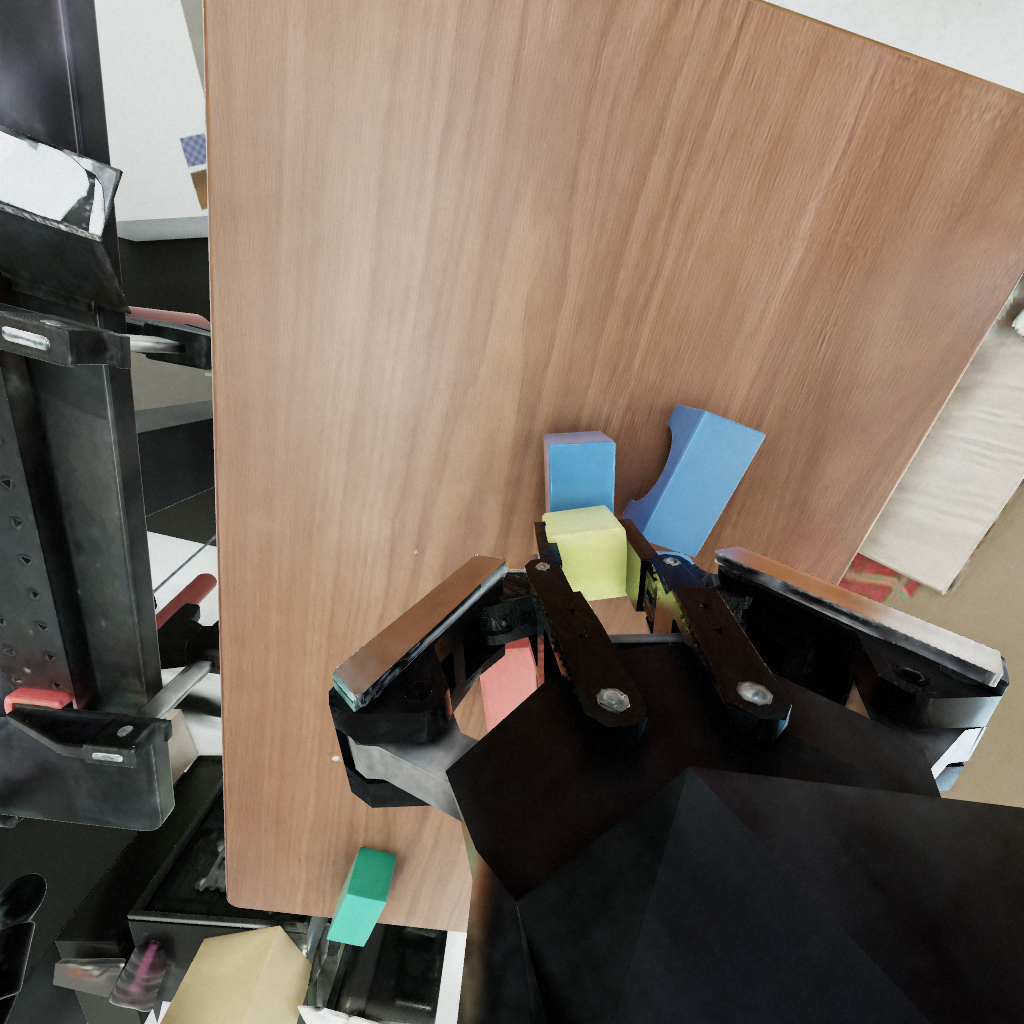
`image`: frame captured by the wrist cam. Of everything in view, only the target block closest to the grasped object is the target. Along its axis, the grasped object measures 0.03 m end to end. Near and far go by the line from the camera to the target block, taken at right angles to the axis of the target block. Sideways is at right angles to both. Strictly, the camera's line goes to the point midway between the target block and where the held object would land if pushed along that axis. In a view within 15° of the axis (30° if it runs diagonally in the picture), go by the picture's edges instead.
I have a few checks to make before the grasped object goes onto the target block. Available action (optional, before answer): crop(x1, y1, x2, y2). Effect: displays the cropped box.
crop(390, 390, 710, 710)
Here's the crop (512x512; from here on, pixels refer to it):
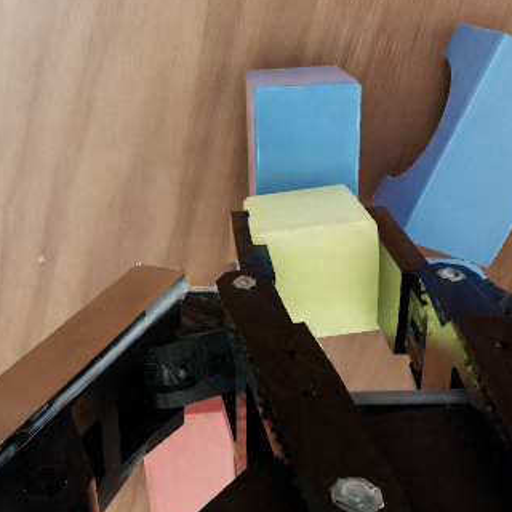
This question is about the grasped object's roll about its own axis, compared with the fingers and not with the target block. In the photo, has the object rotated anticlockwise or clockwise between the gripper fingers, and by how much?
It has rotated 7° anticlockwise between the fingers.
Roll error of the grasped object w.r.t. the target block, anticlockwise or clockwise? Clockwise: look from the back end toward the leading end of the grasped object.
anticlockwise
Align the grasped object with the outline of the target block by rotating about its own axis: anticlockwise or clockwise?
clockwise
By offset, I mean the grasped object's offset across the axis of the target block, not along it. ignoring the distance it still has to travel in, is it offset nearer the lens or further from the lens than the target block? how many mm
further from the lens, 11 mm
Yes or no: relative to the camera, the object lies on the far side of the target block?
Yes
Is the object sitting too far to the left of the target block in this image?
Yes
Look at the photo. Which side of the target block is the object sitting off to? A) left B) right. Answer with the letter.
A
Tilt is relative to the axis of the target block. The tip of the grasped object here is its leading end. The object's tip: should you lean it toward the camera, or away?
toward
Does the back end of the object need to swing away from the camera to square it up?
Yes
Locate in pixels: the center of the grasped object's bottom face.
(299, 237)
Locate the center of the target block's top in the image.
(307, 193)
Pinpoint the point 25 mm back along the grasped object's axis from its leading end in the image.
(317, 275)
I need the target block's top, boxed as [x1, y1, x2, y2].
[253, 81, 363, 292]
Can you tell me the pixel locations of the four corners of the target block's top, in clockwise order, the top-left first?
(253, 87), (363, 81), (355, 287), (258, 292)
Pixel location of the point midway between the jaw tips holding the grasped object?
(304, 241)
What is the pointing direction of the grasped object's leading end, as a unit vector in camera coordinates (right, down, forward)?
[-0.01, -0.30, 0.95]
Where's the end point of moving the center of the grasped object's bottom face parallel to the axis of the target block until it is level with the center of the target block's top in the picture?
(299, 236)
